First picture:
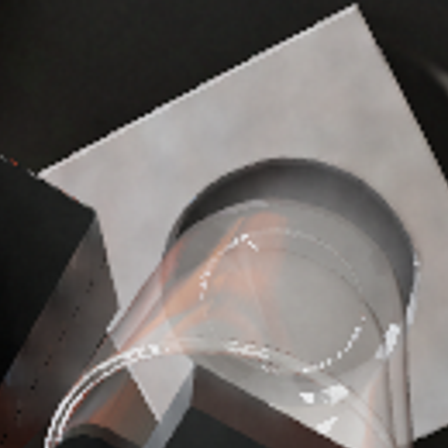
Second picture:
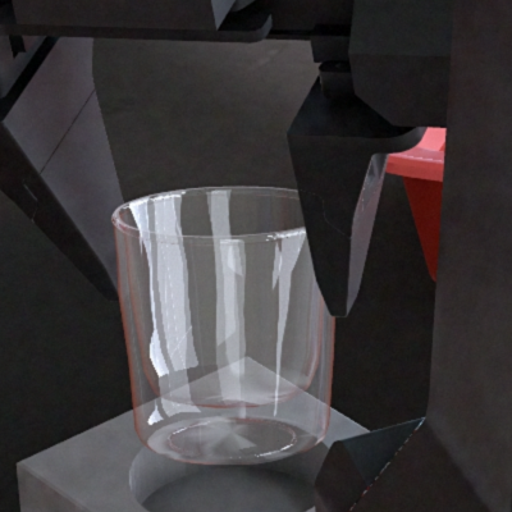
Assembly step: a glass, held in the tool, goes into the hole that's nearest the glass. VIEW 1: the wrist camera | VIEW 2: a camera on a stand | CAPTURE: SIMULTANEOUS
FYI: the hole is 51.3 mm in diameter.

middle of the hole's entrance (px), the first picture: (288, 285)
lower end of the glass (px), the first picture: (282, 301)
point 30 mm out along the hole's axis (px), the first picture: (275, 327)
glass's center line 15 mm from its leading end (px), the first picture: (269, 344)
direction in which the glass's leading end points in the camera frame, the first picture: [0.23, -0.46, 0.86]
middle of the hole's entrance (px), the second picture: (232, 472)
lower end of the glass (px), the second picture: (232, 441)
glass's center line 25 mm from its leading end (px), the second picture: (229, 343)
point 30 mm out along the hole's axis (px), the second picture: (227, 369)
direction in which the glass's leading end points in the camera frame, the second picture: [0.04, 0.97, 0.25]
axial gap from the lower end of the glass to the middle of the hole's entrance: 8.4 mm
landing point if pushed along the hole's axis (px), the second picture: (234, 469)
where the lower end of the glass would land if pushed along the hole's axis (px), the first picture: (285, 291)

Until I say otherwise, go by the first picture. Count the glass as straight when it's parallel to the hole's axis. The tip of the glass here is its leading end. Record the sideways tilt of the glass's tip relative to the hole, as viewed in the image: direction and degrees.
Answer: Right, 4°

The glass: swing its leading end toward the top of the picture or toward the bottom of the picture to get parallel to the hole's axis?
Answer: down

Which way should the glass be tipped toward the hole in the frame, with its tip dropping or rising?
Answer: dropping

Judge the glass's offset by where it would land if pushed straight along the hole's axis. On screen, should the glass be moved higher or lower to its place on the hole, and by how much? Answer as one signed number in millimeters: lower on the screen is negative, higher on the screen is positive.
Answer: +1.2 mm

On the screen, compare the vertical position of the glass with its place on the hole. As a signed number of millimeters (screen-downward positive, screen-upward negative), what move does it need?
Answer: -1.2 mm
